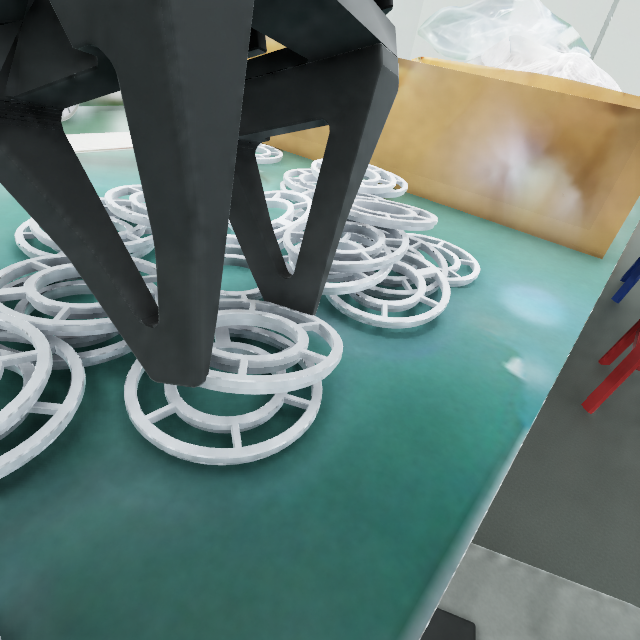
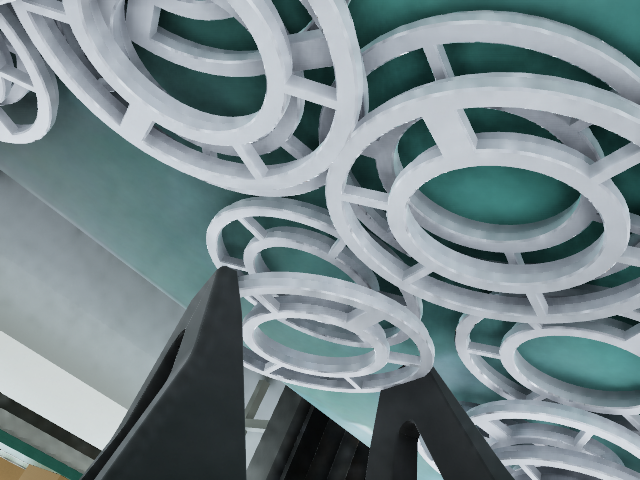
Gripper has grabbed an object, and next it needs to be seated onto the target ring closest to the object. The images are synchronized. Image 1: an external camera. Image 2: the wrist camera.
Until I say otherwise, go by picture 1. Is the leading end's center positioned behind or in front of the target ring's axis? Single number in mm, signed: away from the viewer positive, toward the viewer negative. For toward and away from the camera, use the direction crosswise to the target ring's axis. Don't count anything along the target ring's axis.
+5

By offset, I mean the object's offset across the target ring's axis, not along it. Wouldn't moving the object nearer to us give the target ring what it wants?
Yes

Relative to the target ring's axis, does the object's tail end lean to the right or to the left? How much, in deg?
right, 1.0 degrees

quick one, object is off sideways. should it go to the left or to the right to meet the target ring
to the left

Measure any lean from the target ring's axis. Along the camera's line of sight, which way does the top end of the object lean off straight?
Away from the camera
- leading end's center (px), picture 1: (247, 345)
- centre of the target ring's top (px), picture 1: (228, 378)
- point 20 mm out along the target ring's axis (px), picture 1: (231, 318)
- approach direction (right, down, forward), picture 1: [-0.16, 0.82, 0.55]
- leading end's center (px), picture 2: (317, 330)
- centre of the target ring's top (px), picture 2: (308, 286)
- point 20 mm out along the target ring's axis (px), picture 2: (271, 362)
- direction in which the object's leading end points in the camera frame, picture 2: [0.17, -0.82, 0.55]
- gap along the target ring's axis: 8 mm
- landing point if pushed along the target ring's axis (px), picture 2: (329, 302)
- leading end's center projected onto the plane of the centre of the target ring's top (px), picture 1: (245, 366)
